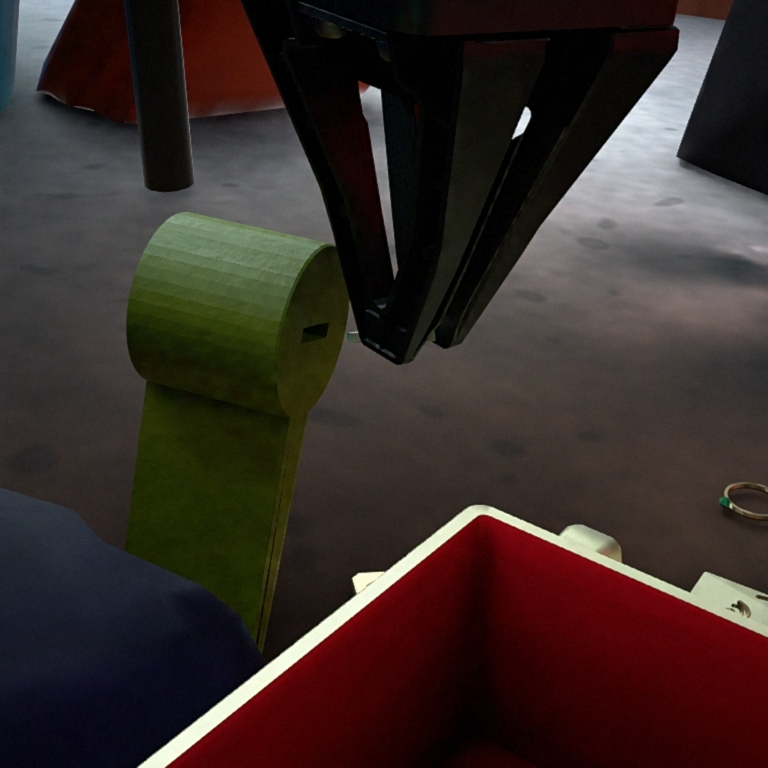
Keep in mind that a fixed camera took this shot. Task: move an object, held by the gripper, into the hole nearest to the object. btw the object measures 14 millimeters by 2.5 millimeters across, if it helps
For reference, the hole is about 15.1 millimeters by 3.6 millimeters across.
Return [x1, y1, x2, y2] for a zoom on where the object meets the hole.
[240, 260, 470, 490]
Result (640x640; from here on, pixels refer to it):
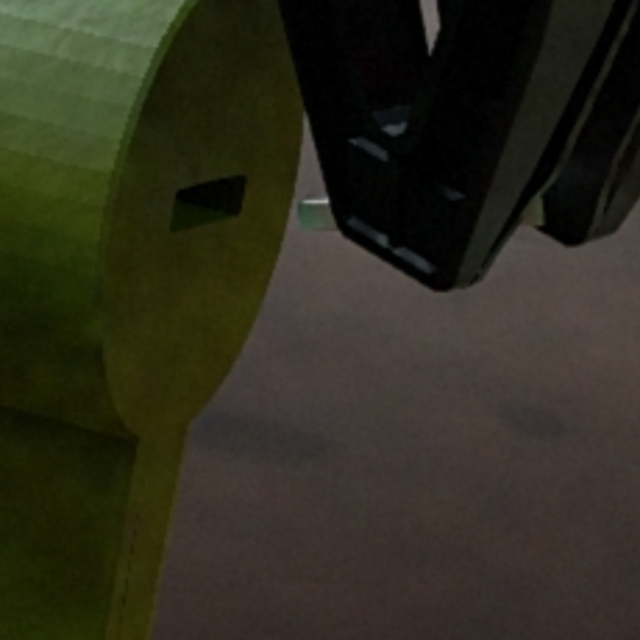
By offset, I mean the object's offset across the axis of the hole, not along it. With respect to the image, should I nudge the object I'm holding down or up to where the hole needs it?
down
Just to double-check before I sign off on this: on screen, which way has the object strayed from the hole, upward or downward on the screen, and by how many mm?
Upward, 1.0 mm
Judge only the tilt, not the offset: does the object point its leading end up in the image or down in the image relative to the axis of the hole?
Down
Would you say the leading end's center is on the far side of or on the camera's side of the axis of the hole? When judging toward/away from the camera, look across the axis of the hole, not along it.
Far side
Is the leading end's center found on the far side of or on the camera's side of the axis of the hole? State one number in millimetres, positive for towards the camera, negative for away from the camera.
-1.8
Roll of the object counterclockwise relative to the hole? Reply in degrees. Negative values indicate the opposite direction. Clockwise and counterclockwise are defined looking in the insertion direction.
6.2
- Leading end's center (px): (302, 212)
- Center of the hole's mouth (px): (209, 202)
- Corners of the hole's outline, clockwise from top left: (176, 188), (248, 172), (240, 215), (168, 234)
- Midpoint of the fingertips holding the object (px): (460, 210)
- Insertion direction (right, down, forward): [-0.93, -0.24, 0.29]
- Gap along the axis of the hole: 7.2 mm
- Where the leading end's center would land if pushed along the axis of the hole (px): (219, 192)
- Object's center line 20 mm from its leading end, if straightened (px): (538, 270)
